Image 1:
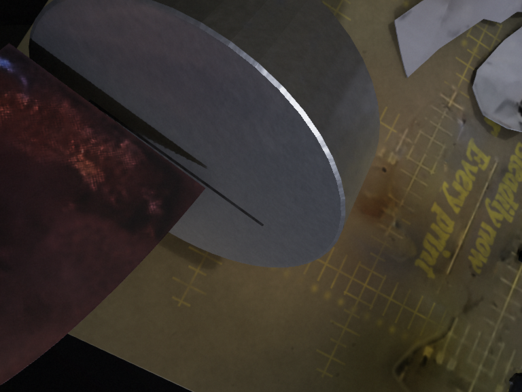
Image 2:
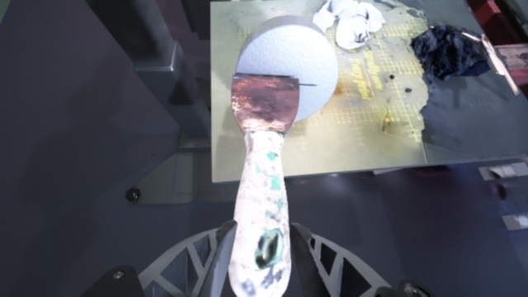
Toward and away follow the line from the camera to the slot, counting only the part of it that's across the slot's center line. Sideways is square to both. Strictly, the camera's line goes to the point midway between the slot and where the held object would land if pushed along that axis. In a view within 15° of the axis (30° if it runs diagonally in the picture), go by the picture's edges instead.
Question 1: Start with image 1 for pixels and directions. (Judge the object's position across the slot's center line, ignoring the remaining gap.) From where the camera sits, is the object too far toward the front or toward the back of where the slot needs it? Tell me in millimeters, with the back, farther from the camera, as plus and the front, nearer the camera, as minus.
-6.9 mm

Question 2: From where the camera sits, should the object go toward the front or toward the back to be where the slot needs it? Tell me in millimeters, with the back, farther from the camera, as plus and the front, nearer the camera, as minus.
+6.9 mm

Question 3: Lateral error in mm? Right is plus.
-28.3 mm

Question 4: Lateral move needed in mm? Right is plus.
28.3 mm

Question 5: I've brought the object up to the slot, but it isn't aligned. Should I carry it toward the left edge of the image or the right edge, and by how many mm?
The right edge, 28.3 mm
